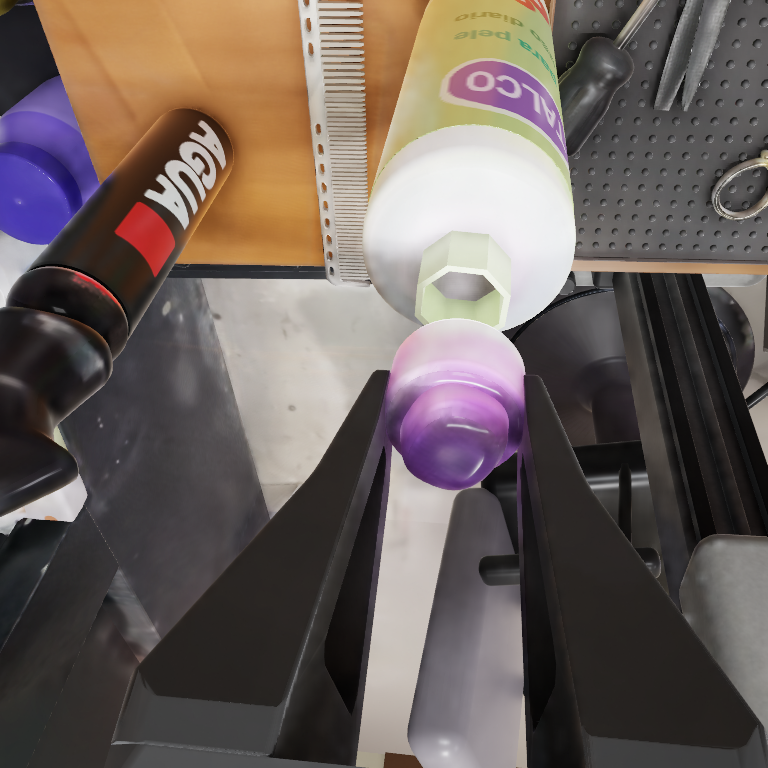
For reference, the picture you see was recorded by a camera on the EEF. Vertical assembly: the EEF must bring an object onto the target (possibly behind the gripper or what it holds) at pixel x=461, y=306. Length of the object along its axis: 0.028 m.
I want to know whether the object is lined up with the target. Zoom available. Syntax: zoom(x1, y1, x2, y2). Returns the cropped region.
zoom(300, 160, 660, 520)
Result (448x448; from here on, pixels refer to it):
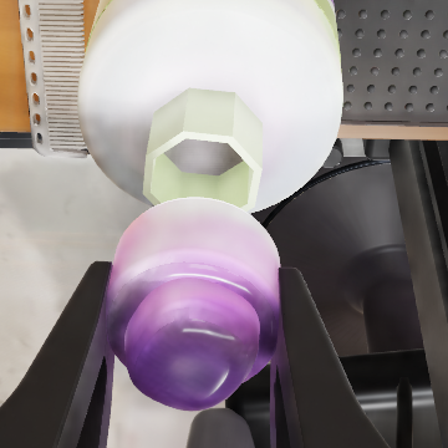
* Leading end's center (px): (196, 265)
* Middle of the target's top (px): (201, 182)
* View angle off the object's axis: 35.0 degrees
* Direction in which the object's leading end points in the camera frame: [0.14, -0.58, 0.80]
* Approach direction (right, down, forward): [0.13, -0.68, 0.72]

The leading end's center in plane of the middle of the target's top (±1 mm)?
No
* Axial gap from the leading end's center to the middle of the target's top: 19.6 mm
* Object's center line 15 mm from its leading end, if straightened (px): (191, 329)
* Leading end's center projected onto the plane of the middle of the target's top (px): (202, 193)

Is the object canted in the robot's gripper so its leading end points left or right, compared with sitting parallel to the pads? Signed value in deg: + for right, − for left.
0.8

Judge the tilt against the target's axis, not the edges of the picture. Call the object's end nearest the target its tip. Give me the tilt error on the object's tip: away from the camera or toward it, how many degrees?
Away from the camera, 7.3°

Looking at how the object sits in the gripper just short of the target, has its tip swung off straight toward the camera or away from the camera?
Its tip has swung 7.3° away from the camera.

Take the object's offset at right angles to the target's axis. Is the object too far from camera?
Yes

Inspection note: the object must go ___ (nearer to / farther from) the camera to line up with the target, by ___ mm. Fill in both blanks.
Nearer to, 2.6 mm

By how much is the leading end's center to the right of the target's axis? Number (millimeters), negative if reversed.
0.4
